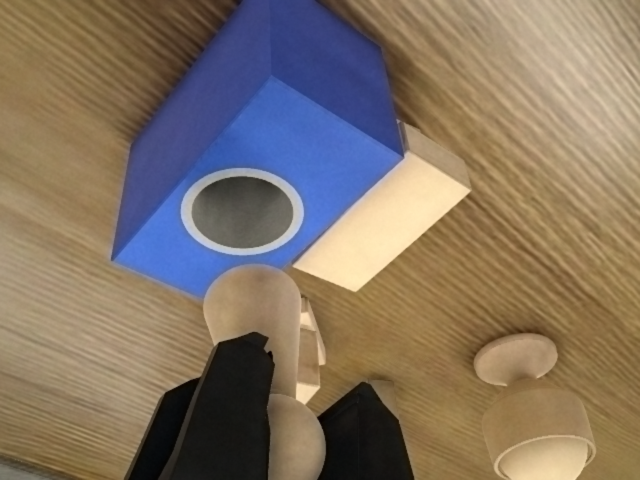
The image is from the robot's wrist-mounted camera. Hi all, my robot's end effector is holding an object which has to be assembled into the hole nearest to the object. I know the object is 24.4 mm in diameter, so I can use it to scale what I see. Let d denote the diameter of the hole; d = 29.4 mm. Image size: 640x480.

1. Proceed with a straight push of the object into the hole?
No. Tilt the object's tail end 4 deg left and 18 deg away from the camera, pivoting on its leading end. Move the object 2.8 mm left and 6.1 mm away from the camera. Then push it straight in.

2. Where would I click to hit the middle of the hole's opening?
(242,214)

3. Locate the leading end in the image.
(252,304)

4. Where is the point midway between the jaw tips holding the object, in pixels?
(282,388)

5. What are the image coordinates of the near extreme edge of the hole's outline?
(242,176)

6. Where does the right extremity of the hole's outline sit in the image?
(293,214)

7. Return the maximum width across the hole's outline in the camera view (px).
102 px

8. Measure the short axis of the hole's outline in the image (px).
72 px

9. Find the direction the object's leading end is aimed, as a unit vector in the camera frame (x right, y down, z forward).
[-0.15, -0.47, 0.87]

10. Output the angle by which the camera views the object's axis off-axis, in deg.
33 deg

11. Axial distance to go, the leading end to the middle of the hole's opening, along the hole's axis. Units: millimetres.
38.3 mm

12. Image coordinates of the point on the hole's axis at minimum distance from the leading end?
(241,319)

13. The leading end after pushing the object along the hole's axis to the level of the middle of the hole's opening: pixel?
(252,199)
